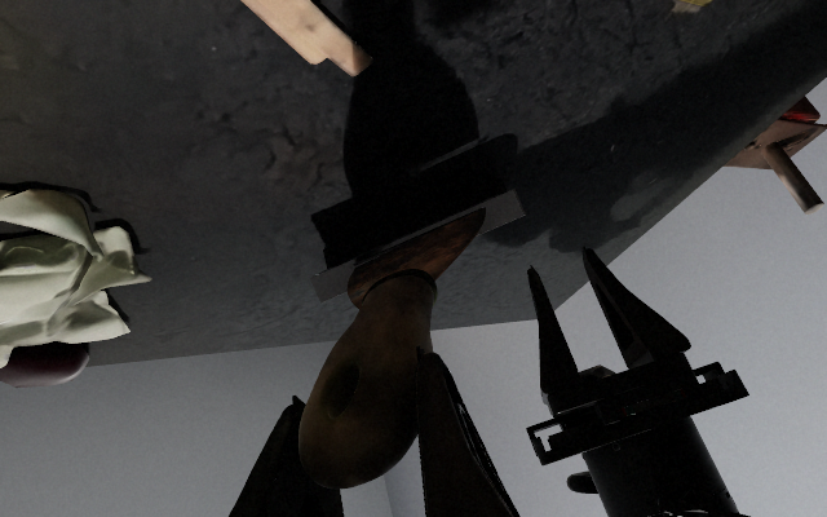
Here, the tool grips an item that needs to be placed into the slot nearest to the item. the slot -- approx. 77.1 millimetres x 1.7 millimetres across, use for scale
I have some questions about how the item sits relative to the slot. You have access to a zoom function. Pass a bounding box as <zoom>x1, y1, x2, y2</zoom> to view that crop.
<zoom>240, 0, 700, 460</zoom>
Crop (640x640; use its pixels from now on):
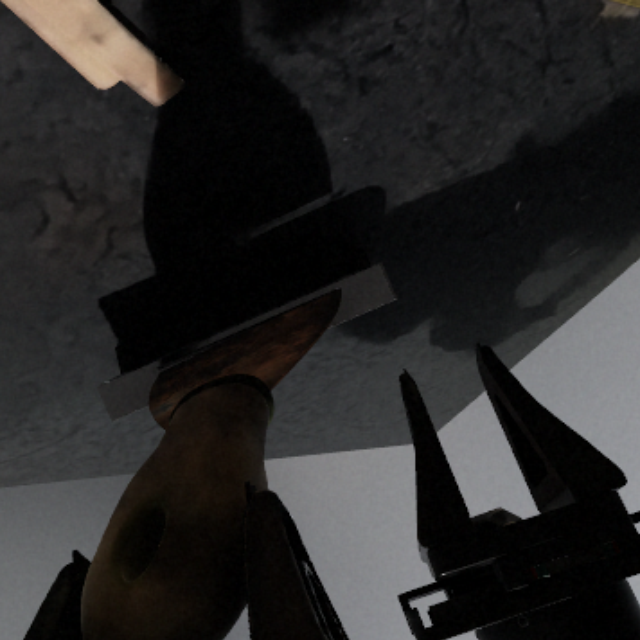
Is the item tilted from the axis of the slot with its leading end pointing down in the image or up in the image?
Up
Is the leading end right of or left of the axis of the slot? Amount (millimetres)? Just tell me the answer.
Right, 0.5 mm
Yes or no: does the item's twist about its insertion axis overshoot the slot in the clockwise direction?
No
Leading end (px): [248, 331]
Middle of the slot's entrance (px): [247, 329]
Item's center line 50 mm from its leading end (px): [239, 366]
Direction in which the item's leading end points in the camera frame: [0.07, -0.26, 0.96]
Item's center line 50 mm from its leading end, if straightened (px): [238, 341]
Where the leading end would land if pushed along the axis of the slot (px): [249, 330]
